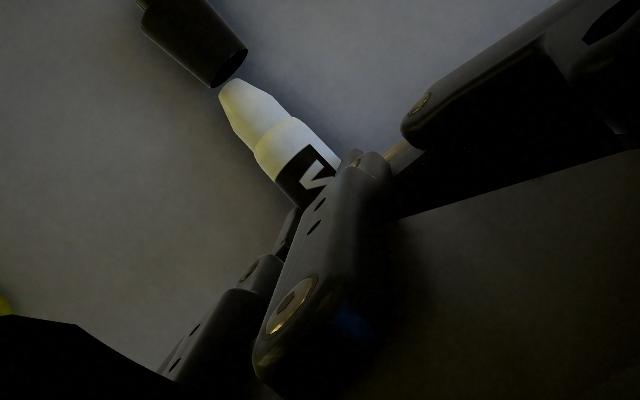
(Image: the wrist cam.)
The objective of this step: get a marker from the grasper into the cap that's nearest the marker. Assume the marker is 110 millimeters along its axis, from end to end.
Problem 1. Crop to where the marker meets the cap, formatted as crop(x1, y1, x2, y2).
crop(160, 0, 390, 230)
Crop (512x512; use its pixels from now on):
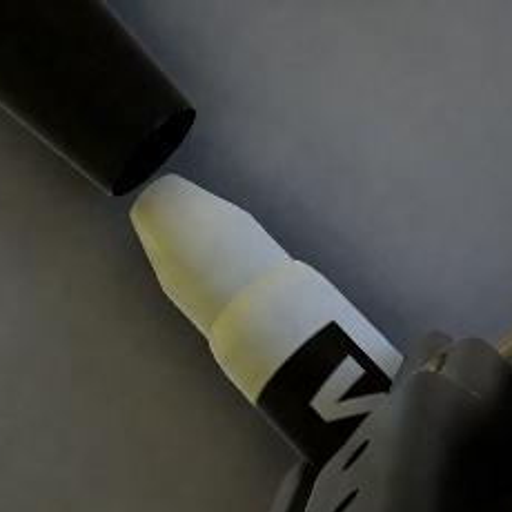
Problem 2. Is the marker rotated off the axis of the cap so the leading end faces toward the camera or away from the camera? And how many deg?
Away, 9.8 degrees
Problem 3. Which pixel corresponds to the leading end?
(154, 197)
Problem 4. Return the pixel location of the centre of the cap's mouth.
(152, 151)
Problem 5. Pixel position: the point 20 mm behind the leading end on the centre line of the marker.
(260, 310)
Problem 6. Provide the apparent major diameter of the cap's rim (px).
118 px
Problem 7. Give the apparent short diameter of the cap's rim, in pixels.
30 px
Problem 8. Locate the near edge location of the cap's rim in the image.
(141, 139)
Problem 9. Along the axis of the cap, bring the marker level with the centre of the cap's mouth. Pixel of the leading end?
(133, 176)
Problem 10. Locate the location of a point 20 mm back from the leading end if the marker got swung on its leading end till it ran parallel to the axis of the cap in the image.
(268, 309)
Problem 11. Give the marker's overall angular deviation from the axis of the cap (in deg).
10.1 degrees
